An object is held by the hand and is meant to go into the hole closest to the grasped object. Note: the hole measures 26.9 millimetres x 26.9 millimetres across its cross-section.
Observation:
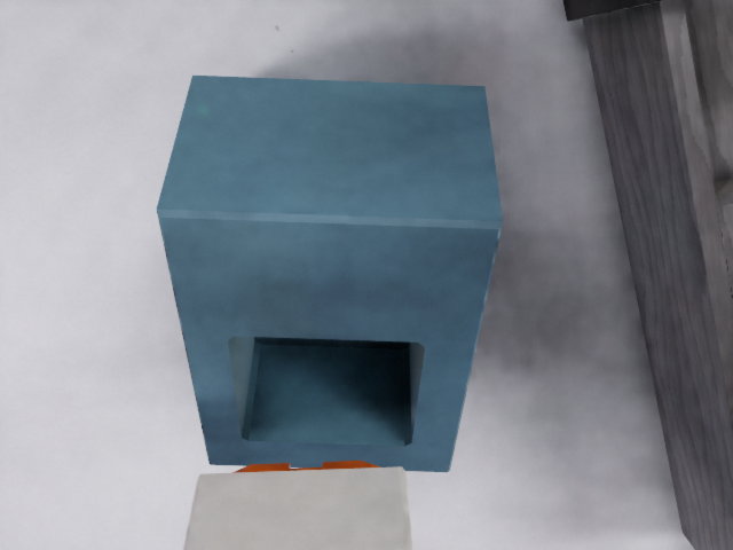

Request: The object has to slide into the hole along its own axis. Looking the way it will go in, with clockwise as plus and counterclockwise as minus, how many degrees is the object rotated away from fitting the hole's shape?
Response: -4°
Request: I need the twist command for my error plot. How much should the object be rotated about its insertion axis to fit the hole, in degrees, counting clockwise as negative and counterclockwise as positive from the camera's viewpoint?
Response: -4°
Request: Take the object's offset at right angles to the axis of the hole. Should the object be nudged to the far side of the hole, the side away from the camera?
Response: No
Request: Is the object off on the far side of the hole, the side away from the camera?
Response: Yes
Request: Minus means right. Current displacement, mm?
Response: 1.4 mm
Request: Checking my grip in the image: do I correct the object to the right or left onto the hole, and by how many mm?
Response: Right, 1.4 mm
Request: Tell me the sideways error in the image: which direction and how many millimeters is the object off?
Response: Left, 1.4 mm
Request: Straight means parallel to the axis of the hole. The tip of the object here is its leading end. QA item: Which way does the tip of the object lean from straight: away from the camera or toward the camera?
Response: The tip leans 17° away from the camera.
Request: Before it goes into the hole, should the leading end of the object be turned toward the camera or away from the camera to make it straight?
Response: toward
